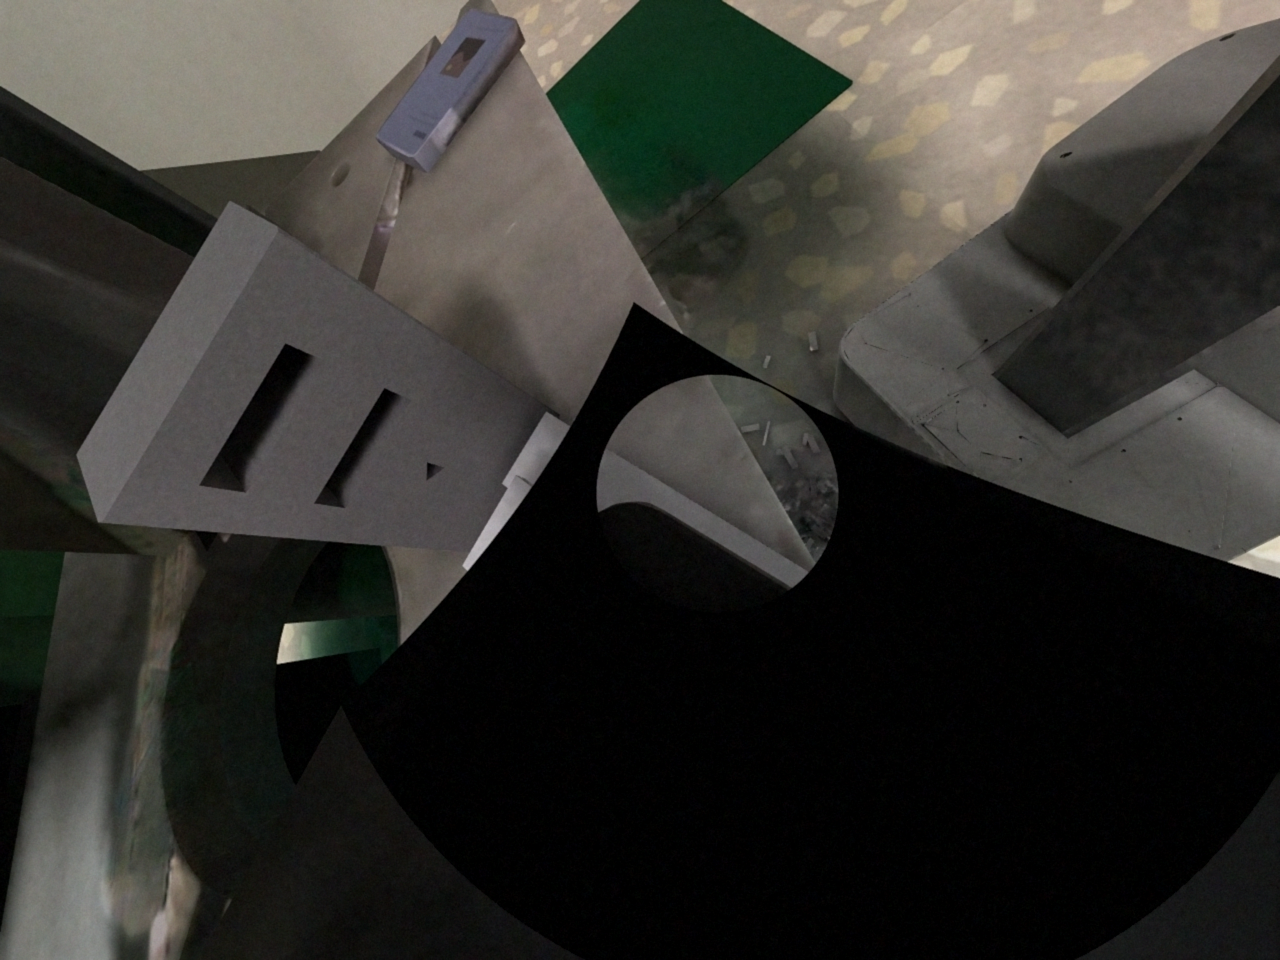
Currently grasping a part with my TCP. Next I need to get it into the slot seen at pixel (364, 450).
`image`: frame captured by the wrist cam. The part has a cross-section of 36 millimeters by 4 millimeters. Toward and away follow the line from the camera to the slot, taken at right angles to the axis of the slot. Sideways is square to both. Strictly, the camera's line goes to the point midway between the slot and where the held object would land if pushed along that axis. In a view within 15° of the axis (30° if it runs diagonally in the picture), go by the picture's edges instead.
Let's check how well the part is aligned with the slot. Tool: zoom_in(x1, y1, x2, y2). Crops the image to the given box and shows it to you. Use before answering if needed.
zoom_in(220, 310, 600, 690)
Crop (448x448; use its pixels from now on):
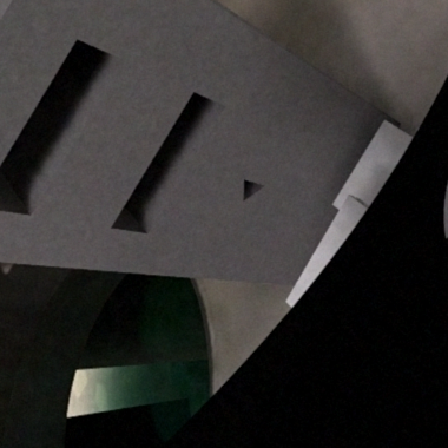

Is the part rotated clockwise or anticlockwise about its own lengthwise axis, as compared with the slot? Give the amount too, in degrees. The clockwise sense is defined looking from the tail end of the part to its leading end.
2° anticlockwise

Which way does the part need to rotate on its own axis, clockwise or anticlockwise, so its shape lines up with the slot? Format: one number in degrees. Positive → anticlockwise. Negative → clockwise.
-2

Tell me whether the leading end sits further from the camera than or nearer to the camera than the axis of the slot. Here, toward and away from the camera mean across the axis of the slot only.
further

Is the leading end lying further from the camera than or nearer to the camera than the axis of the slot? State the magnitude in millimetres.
27 mm further

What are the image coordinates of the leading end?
[321, 248]

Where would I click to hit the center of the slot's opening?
[170, 165]

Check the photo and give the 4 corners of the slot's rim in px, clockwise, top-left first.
[193, 91], [225, 106], [147, 233], [110, 228]

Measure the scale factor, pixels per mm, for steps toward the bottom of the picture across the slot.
4.1

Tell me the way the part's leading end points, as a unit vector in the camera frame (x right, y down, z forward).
[-0.77, -0.49, 0.42]

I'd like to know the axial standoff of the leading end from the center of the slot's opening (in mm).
34

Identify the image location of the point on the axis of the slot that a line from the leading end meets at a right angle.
[236, 229]
